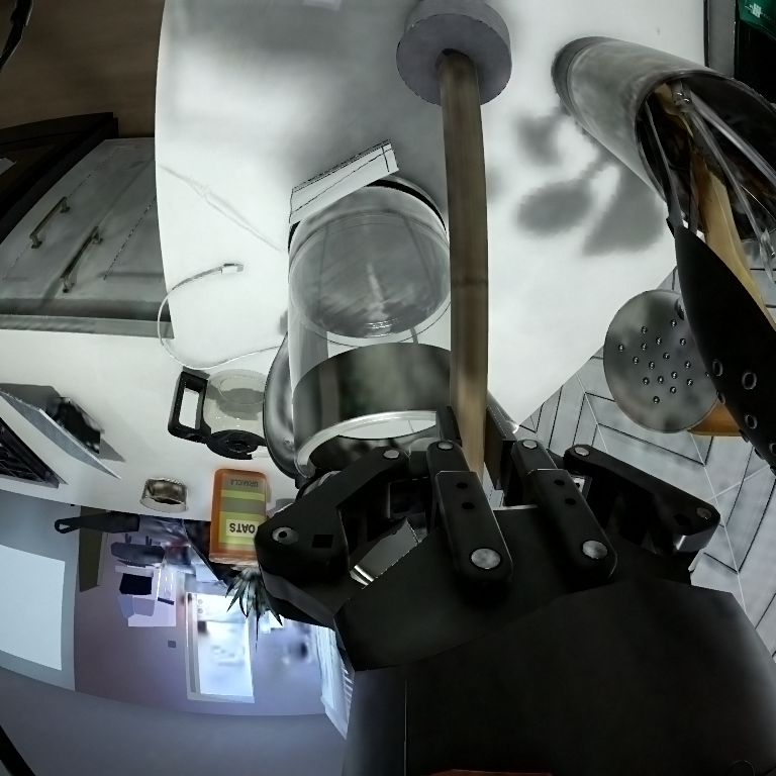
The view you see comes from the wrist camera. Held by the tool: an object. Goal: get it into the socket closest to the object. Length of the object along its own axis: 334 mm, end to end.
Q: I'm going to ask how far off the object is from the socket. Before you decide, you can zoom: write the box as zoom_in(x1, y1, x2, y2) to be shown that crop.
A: zoom_in(370, 30, 520, 180)
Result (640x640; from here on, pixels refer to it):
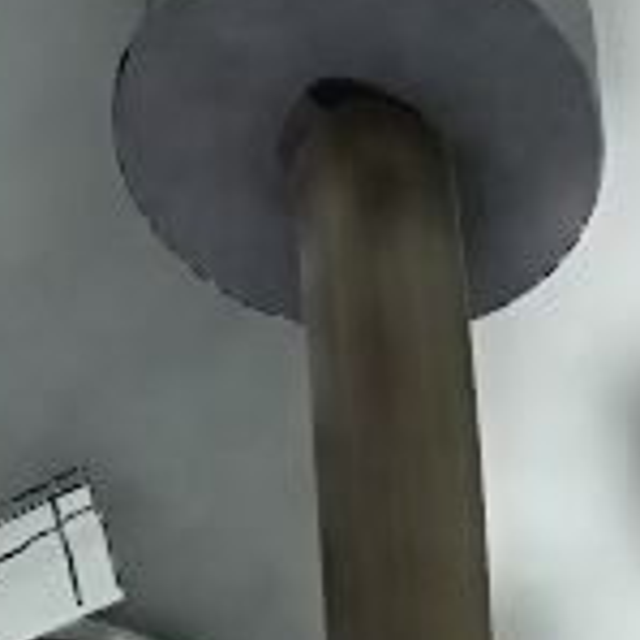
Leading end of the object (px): (370, 140)
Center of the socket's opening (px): (355, 143)
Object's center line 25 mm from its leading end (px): (381, 260)
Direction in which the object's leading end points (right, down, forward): [0.03, -1.00, -0.02]
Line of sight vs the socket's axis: 23.5°
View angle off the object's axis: 42.3°
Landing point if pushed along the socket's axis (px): (372, 131)
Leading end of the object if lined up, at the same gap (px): (353, 152)
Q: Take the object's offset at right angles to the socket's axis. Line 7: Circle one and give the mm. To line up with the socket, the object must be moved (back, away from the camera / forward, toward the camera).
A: Back, away from the camera, 3 mm
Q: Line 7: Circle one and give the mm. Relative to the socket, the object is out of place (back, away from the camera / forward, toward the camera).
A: Forward, toward the camera, 3 mm
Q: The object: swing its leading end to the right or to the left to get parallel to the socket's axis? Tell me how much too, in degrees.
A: 10.9° right
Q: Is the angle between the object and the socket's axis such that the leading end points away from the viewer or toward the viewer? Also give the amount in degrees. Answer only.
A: 17.9° toward
